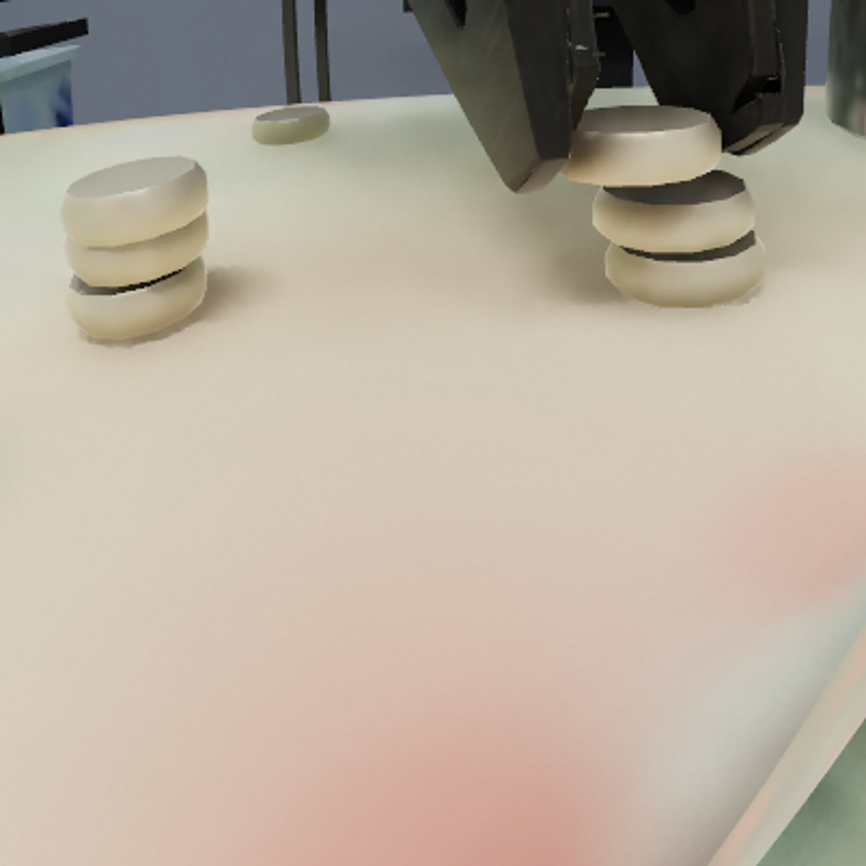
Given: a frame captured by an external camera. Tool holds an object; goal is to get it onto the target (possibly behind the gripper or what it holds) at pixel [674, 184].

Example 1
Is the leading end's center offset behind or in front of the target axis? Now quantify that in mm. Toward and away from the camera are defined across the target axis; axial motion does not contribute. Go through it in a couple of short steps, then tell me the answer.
Leading end at [635, 165], target at [674, 184]
Gap along the axis ≈ 2.9 mm
Pushed straight on, it lands at [635, 196]
Its miss has a component of 11.4 px toward the viewer
Scale that way ≈ 2.94 px/mm
Offset = 11.4 / 2.94 = 3.9 mm
Final answer: 3.9 mm in front
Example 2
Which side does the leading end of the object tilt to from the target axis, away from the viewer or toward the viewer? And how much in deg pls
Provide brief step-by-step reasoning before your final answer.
If it were straight, the object would be seen about 75° from end-on
It's seen about 76° from end-on
Its top leans 76 - 75 = 1° away from the viewer, so its leading end points toward the viewer
Final answer: 1 degree toward
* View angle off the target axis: 74 degrees
